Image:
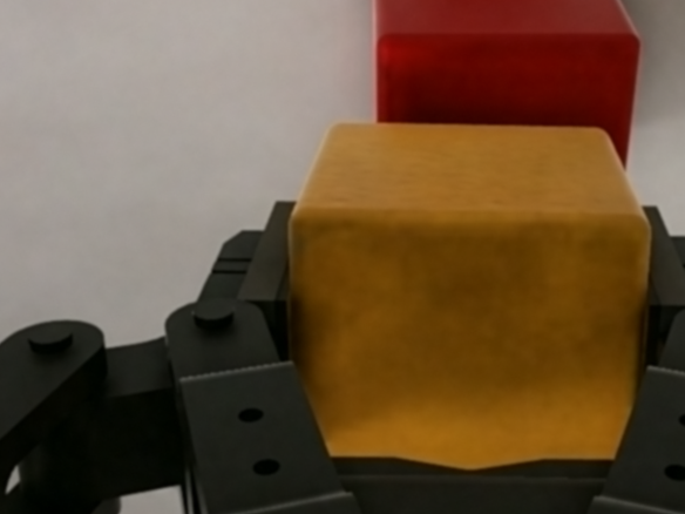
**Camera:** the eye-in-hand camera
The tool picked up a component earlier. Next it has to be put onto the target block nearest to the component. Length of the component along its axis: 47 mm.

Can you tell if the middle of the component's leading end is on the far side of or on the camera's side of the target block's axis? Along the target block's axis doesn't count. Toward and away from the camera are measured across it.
far side
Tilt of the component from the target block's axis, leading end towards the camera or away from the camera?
away
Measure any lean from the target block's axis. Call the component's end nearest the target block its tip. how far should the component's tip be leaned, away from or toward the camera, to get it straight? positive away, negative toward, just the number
-14°
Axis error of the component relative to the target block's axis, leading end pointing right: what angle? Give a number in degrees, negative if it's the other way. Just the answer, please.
2
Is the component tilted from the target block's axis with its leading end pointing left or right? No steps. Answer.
right
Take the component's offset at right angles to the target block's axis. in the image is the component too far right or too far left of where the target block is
too far left
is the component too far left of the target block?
yes
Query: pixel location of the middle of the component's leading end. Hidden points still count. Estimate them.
(464, 253)
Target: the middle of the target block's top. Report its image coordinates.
(504, 158)
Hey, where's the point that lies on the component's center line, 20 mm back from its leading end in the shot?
(465, 300)
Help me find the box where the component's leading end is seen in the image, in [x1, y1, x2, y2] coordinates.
[328, 120, 607, 378]
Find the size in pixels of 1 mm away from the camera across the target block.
4.7
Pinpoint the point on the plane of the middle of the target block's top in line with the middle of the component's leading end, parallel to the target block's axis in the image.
(457, 200)
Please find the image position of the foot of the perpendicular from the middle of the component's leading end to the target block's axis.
(516, 209)
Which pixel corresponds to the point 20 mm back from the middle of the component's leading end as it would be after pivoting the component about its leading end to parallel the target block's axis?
(475, 326)
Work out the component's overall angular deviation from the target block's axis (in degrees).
14
